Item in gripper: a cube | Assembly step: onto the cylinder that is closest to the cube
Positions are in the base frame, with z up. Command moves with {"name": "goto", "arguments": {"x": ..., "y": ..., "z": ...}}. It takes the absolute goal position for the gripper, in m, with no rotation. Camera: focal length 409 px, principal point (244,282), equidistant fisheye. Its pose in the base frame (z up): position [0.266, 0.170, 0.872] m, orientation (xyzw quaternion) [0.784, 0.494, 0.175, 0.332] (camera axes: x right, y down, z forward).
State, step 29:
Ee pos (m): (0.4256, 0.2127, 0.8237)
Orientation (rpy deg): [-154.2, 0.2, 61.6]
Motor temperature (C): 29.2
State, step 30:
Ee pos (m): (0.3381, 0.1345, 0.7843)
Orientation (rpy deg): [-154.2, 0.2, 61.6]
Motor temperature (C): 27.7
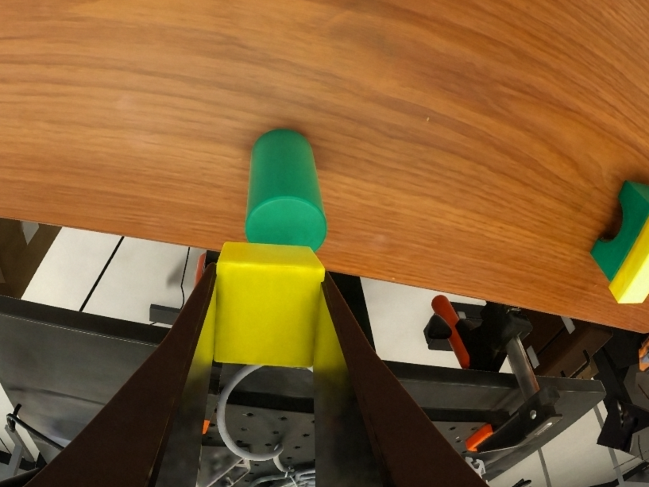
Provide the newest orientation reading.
[-154.2, 0.2, 61.6]

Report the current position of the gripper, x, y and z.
(0.3381, 0.1345, 0.7843)
